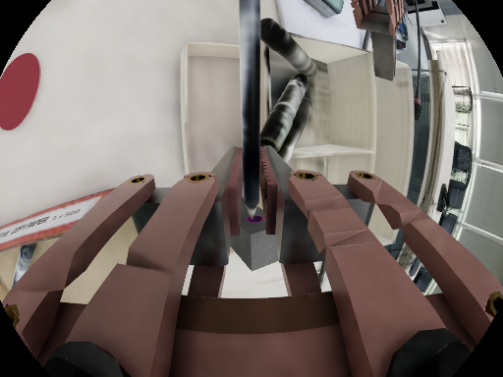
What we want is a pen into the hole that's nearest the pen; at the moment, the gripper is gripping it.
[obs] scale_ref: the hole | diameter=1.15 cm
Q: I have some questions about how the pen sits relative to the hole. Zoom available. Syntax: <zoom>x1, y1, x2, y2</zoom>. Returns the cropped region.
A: <zoom>220, 140, 320, 240</zoom>
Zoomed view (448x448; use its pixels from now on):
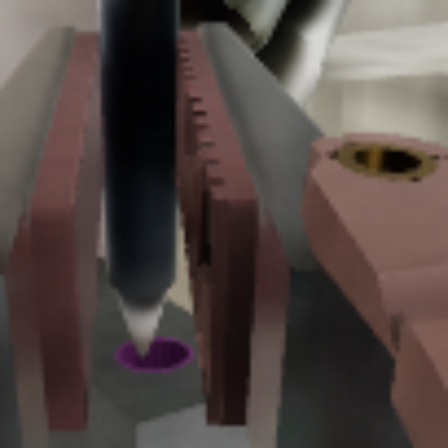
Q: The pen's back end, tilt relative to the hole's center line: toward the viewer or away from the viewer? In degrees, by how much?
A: toward, 22 deg
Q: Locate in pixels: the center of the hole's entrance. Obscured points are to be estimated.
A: x=153, y=354
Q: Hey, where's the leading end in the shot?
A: x=142, y=354
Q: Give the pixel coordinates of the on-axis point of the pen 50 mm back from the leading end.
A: x=139, y=90
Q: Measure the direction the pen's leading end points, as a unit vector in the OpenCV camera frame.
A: [0.01, 0.78, 0.63]
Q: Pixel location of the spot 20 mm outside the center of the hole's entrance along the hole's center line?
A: x=151, y=239
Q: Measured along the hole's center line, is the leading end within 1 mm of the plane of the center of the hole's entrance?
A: yes
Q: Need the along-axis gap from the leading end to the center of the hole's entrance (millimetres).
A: 0 mm
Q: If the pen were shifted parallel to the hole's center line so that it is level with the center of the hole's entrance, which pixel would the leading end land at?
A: x=142, y=356
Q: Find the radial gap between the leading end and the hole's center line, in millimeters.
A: 2 mm
